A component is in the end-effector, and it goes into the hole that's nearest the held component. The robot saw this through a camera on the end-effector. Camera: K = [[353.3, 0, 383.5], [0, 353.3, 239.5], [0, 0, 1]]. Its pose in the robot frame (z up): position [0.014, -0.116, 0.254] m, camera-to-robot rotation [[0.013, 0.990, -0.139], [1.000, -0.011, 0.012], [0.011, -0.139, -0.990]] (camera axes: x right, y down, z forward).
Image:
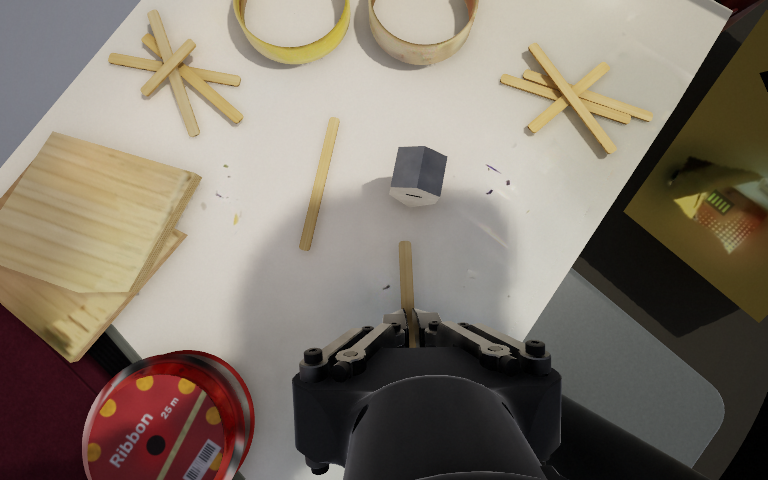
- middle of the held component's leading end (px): x=404, y=240
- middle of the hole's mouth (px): x=413, y=195
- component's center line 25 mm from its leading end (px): x=406, y=277
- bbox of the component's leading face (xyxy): [398, 240, 410, 241]
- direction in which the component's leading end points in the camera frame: [-0.04, -0.99, 0.17]
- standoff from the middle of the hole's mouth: 33.2 mm
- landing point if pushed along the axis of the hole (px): x=413, y=194
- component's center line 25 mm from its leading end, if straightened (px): x=397, y=276
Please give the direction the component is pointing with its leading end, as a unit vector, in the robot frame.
[-1.00, -0.02, -0.03]
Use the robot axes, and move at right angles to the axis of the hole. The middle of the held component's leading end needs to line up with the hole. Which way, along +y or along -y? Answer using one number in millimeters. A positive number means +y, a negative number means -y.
0.3
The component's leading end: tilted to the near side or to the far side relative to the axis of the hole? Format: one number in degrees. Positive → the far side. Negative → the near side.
1
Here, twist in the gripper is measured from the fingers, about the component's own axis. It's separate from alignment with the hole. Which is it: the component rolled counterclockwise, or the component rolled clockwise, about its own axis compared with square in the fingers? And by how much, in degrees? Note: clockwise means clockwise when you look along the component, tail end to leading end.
Can't tell exactly from this view: probably between 16° clockwise and 22° counterclockwise. I'd look again from closer, or from another side.
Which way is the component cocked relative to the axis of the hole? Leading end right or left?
left
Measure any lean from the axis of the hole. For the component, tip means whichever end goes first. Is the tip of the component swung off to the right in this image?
No.
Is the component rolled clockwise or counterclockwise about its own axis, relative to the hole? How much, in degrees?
Unclear from this view: probably between 1° clockwise and 36° counterclockwise. A closer look or another angle would help.
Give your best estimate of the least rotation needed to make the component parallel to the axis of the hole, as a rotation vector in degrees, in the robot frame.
[0, 2, -13]
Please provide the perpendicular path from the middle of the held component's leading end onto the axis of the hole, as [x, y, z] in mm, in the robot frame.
[0.1, 0.3, -2.7]
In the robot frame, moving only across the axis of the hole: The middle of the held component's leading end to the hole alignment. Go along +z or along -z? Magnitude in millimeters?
Hard to tell from this view: somewhere between 7.0 mm -z and 4.0 mm +z. A closer look or another angle would help.
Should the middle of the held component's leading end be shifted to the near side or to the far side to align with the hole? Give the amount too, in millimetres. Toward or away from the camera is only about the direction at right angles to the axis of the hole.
Hard to tell from this view: probably between 1.0 mm to the near side and 10.0 mm to the far side. I'd look again from closer, or from another side.
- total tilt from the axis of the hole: 13°
